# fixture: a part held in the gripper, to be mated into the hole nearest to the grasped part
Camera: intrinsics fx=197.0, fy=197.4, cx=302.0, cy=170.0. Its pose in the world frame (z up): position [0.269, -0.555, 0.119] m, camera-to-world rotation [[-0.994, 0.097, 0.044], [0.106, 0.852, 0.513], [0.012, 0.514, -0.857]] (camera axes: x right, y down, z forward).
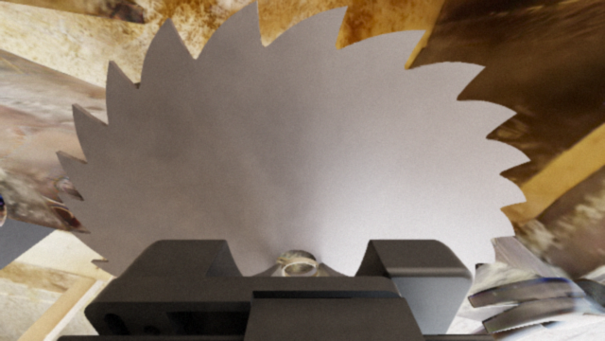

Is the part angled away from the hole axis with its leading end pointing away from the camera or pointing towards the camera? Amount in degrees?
3° towards
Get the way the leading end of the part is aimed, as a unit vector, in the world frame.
[-0.02, -0.05, -1.00]
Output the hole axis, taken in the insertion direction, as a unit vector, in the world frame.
[0.00, 0.00, -1.00]
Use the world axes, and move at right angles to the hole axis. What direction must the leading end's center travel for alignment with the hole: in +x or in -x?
+x
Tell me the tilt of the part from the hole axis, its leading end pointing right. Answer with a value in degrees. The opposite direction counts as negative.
1
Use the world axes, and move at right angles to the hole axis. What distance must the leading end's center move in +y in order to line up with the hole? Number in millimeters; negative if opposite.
-5
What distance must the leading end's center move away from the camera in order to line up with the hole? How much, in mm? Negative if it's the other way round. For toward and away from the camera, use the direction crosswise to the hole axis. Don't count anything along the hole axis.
-5
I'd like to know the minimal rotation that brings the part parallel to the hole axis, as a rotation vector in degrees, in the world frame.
[3, -1, 0]
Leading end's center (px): [300, 268]
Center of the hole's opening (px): [296, 262]
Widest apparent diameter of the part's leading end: 39 px
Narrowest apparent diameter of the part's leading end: 22 px
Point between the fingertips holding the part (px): [299, 267]
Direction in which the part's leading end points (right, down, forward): [0.00, -0.56, 0.83]
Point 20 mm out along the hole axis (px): [295, 289]
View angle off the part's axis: 61°
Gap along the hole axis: 2 mm
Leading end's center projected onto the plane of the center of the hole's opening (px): [300, 266]
